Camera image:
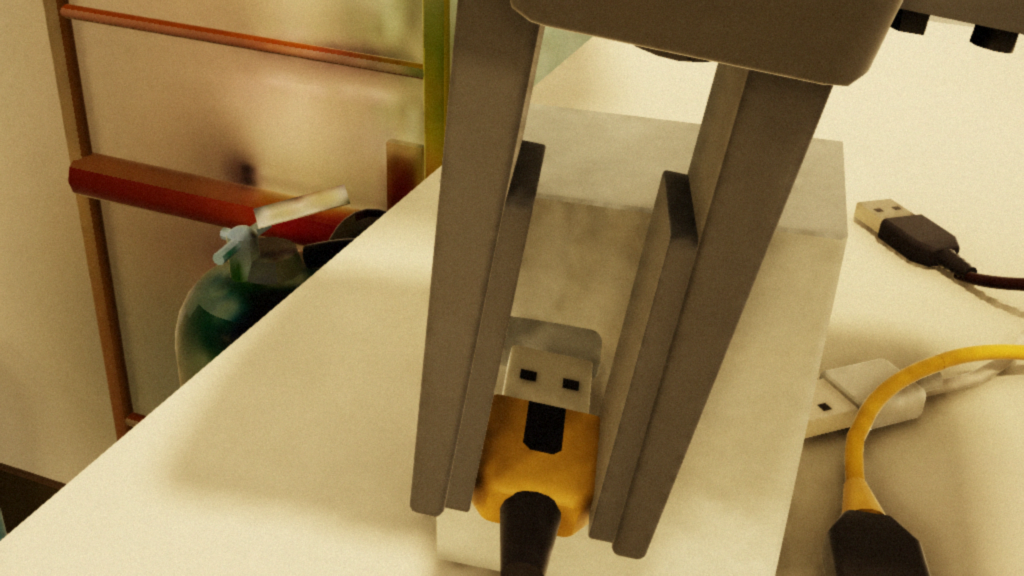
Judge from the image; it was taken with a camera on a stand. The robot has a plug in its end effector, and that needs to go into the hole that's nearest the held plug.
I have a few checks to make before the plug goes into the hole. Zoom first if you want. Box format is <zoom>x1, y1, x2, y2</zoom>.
<zoom>360, 226, 710, 576</zoom>
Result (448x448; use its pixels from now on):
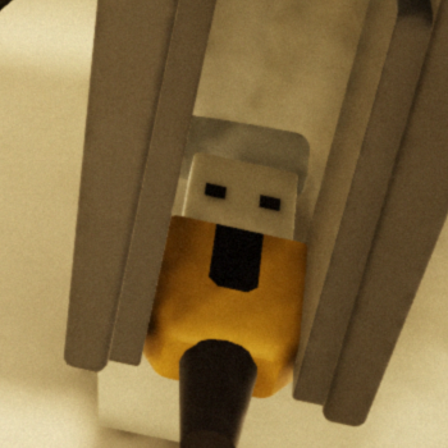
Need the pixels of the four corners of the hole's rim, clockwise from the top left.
(160, 109), (311, 133), (305, 199), (158, 175)
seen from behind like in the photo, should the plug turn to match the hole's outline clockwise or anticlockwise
anticlockwise
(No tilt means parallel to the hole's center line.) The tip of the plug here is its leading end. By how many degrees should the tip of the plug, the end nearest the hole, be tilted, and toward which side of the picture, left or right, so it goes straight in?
9.1° to the right
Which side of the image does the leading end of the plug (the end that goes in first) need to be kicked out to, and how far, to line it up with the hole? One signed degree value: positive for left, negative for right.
-9.1°
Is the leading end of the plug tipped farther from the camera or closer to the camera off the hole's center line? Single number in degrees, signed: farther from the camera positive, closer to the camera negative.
-4.2
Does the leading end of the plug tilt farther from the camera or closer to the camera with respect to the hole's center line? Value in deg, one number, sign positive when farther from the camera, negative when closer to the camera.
-4.2
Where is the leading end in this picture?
(243, 176)
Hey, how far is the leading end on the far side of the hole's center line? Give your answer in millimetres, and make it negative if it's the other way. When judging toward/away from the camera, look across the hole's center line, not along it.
+0.2
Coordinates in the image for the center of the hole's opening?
(232, 154)
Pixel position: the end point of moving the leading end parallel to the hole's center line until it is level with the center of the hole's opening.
(248, 162)
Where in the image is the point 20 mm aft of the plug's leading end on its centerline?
(226, 301)
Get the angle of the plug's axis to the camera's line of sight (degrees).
39.9
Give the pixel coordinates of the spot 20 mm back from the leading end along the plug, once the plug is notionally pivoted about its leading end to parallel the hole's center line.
(201, 280)
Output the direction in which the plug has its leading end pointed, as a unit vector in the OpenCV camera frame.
[0.11, -0.58, 0.81]
